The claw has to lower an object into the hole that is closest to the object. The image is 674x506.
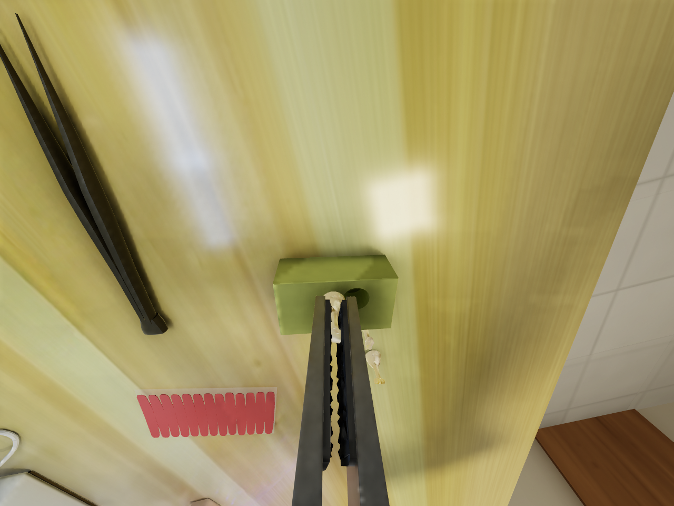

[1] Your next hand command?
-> Move the object 11 mm right and 5 mm farther from the camera. Then push it straight in.
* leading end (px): (333, 301)
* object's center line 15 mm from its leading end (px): (334, 323)
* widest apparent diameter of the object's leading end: 25 px
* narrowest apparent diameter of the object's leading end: 20 px
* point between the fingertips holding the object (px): (333, 312)
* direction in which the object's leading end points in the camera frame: [-0.05, -0.43, 0.90]

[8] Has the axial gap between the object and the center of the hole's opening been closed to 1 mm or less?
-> no
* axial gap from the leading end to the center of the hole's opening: 4 mm
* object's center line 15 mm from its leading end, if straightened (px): (335, 324)
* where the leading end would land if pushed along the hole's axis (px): (332, 296)
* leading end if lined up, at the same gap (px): (357, 304)
